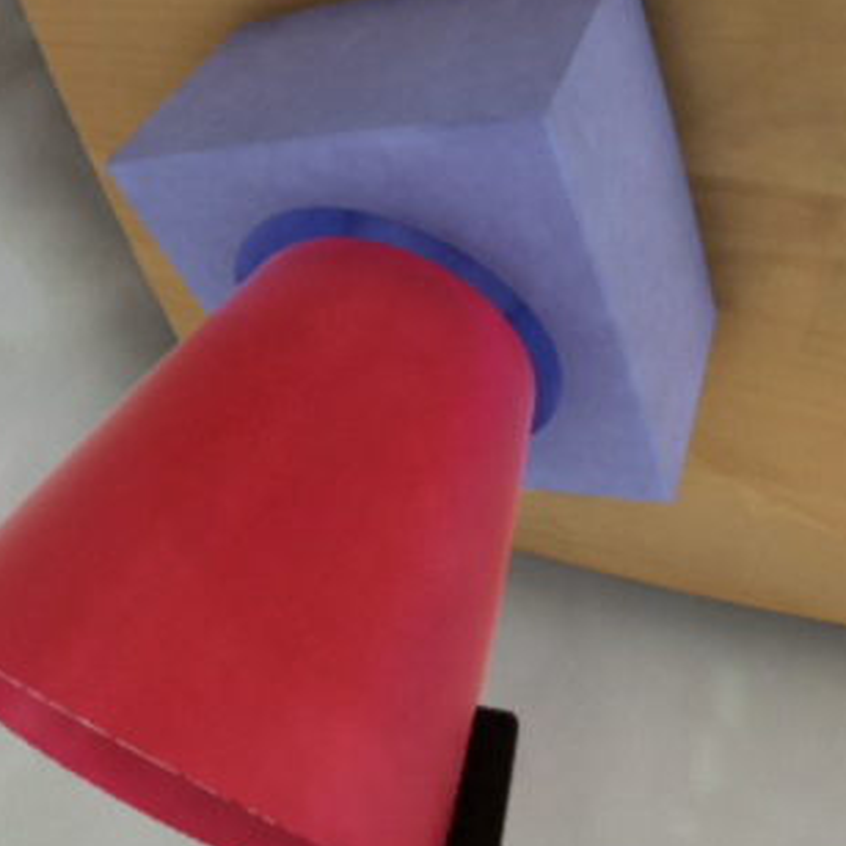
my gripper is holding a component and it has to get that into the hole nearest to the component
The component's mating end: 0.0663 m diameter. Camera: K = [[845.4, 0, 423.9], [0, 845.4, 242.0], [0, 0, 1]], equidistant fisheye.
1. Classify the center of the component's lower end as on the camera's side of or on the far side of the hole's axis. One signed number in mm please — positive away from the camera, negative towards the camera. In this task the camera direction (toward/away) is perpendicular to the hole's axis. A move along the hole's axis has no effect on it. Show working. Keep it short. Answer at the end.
Leading end at [384, 361], hole at [390, 342]
Gap along the axis ≈ 6.3 mm
Pushed straight in, it lands at [398, 335]
Its miss has a component of 10.2 px towards the camera
Scale that way ≈ 2.89 px/mm
Offset = 10.2 / 2.89 = 3.5 mm
Final answer: -3.5
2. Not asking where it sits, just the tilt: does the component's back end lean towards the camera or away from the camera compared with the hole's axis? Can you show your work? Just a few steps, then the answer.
If it were straight, the component would be seen about 59° from end-on
It's seen about 51° from end-on
Its back end leans 59 - 51 = 8° towards the camera, so its leading end points away from the camera
Final answer: Towards
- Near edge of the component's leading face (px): [437, 261]
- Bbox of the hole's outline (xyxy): [234, 206, 562, 447]
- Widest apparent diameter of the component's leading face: 311 px
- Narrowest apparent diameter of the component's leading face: 196 px
